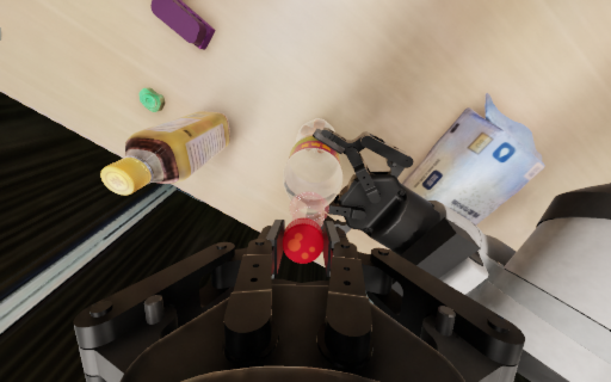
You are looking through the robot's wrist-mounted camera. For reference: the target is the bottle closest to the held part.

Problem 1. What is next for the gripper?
Tilt the held part's back end 2° left and 22° away from the camera, pivoting on its leading end. Move the held part 2 mm right and 9 mm towards the camera. Then slide it straight on.
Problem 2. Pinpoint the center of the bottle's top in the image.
(307, 220)
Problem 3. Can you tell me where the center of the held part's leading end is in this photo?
(303, 236)
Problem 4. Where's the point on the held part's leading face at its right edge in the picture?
(322, 238)
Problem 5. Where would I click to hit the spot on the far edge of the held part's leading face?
(302, 254)
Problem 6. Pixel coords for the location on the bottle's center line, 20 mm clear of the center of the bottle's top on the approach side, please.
(306, 237)
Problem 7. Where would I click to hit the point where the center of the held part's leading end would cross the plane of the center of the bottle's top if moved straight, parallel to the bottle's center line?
(304, 228)
